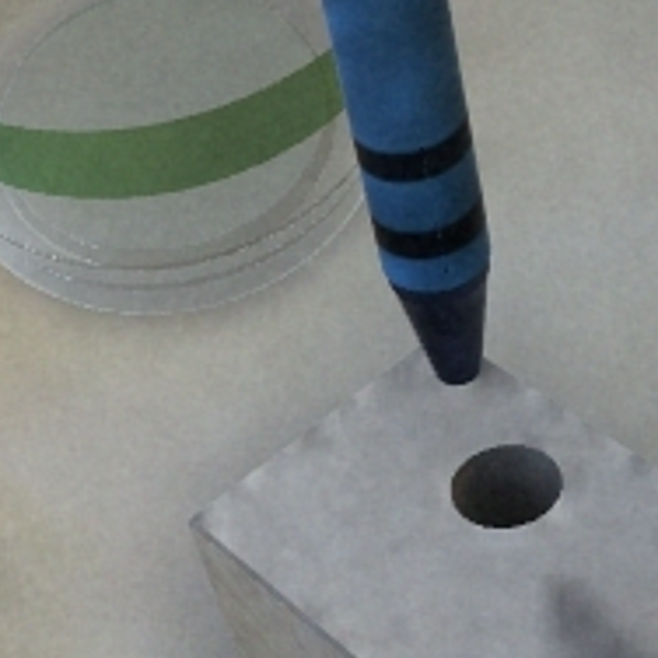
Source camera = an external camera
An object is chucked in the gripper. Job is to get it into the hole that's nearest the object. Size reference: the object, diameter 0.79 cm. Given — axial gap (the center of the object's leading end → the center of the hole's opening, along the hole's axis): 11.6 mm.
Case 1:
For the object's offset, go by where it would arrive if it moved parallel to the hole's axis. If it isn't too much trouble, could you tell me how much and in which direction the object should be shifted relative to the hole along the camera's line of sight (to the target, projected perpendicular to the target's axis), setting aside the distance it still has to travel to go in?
2.0 mm toward the camera

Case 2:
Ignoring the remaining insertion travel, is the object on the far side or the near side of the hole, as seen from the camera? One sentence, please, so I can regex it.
It is on the far side.

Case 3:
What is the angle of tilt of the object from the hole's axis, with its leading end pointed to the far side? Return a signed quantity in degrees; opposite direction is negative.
+1
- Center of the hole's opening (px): (505, 486)
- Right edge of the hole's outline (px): (561, 474)
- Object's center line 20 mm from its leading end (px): (420, 175)
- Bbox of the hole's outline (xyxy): [450, 445, 562, 528]
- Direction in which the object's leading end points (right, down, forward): [0.30, 0.67, 0.68]
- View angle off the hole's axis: 42°
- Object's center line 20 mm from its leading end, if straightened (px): (414, 174)
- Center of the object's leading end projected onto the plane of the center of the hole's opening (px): (481, 471)
